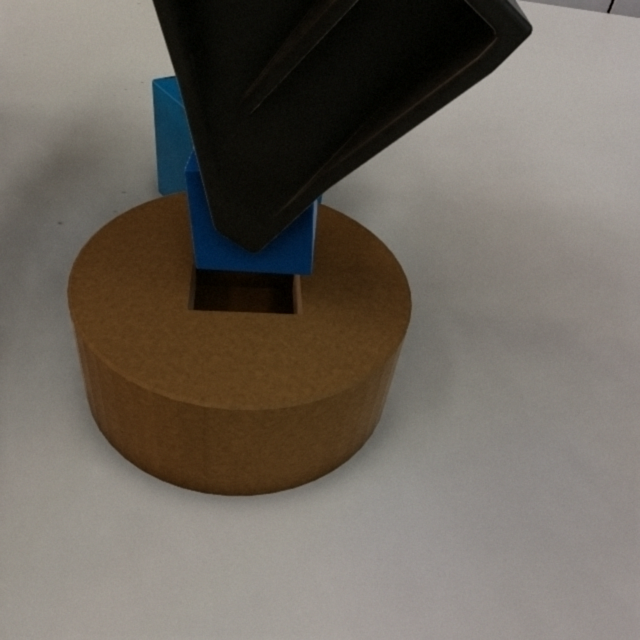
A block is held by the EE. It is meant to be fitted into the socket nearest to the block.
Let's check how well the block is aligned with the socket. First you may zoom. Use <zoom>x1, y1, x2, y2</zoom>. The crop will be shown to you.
<zoom>140, 110, 380, 350</zoom>
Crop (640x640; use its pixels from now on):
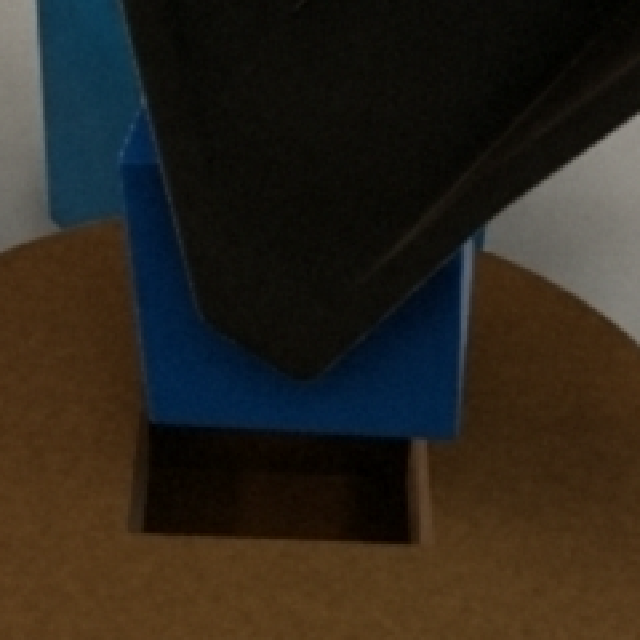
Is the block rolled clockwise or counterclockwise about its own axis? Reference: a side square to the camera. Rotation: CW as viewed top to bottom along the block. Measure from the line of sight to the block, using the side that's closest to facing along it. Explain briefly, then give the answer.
Across its bottom, its midline runs from (176, 336) to (464, 353)
Square to the camera, that would run from (174, 348) to (464, 341)
So it's rolled about 8° clockwise
Final answer: Clockwise
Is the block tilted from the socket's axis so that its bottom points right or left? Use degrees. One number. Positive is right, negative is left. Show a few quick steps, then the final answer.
Bottom at (320, 345)
10 mm back along its center line: (317, 261)
If it were straight, that would be at (326, 261)
The difference has a component of 8.7 px left
At about 10.3 px/mm, that's 8.7 / 10.3 = 0.8 mm
Its top leans asin(0.8 / 10) = 5° that way, so its bottom points right
Final answer: 5
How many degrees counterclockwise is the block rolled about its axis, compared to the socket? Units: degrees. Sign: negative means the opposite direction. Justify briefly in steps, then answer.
Across its bottom, its midline runs from (176, 336) to (464, 353)
Matched to the socket, that would run from (174, 347) to (464, 343)
So it's rolled about 7° clockwise
Final answer: -7
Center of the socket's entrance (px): (283, 442)
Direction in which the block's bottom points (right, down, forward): [-0.04, 0.73, 0.68]
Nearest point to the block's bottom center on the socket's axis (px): (288, 345)
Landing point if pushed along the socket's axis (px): (313, 441)
